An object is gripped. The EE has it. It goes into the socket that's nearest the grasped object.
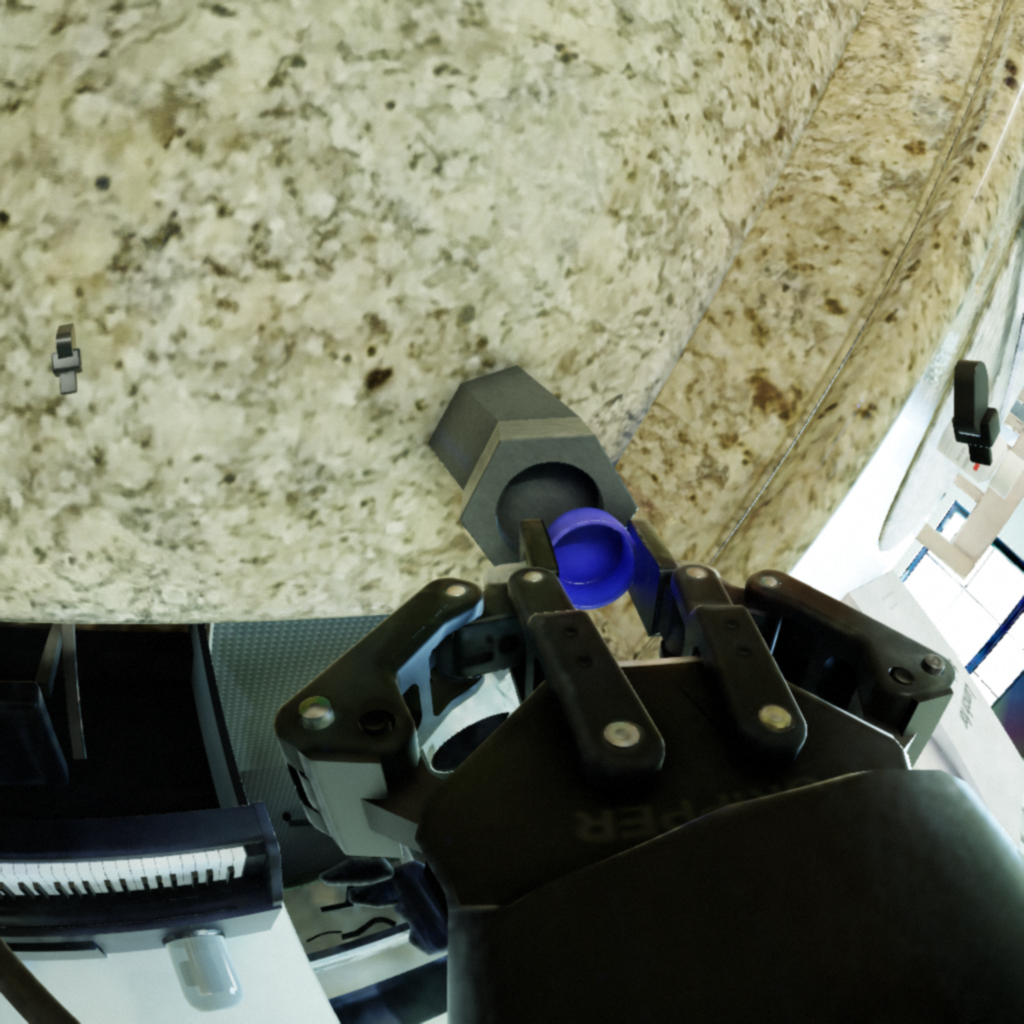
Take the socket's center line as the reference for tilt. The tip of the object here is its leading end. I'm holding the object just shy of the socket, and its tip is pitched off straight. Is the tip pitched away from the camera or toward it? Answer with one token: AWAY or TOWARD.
AWAY
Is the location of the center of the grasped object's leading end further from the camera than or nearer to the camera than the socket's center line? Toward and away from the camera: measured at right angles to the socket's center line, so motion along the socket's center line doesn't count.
Further
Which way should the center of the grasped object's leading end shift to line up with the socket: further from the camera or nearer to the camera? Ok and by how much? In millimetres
13 mm nearer
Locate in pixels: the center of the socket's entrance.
(550, 514)
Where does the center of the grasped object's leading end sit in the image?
(582, 546)
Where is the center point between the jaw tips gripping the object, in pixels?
(583, 544)
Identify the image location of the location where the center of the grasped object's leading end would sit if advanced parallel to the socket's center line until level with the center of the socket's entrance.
(580, 541)
